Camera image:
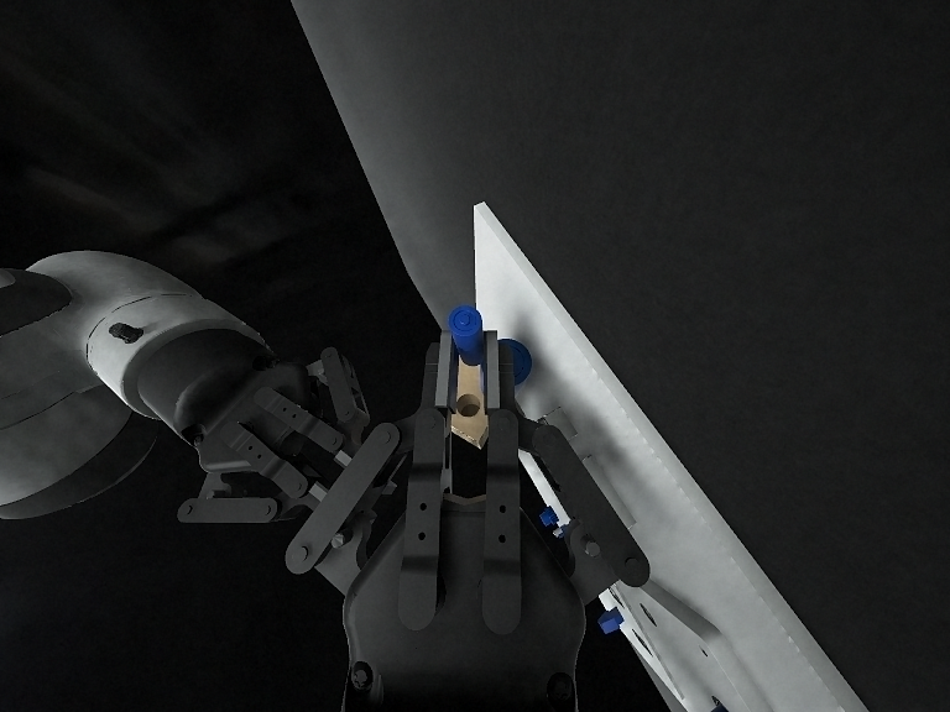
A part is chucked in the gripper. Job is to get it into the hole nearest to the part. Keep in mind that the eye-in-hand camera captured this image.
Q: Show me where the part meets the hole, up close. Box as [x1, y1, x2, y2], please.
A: [410, 300, 580, 470]
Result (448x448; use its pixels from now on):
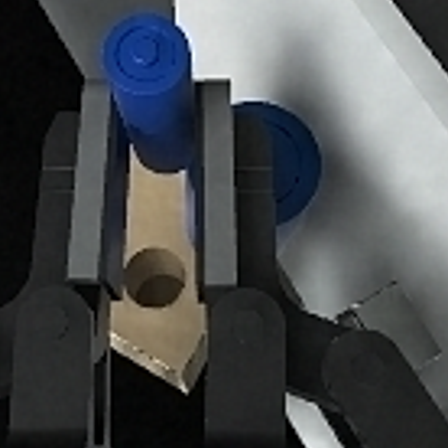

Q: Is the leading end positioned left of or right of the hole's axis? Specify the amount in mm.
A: Right, 11.3 mm

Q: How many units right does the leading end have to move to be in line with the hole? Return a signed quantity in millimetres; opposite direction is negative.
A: -11.3

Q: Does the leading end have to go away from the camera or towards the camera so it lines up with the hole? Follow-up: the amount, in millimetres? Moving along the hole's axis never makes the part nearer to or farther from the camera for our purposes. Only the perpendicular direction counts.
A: Towards, 5.6 mm

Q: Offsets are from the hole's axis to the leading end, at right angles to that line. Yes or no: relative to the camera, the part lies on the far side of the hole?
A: Yes

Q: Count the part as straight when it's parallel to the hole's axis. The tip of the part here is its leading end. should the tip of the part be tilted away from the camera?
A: no

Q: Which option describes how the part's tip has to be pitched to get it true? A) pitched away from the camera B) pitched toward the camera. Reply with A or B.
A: B
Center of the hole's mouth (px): (154,277)
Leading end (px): (165,145)
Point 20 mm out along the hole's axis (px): (148,258)
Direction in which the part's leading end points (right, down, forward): [0.06, 0.29, 0.96]

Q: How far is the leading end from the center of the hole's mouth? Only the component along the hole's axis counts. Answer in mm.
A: Unclear at this size: probably 60 to 84 mm. A closer look would settle it.
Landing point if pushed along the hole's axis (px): (185,251)
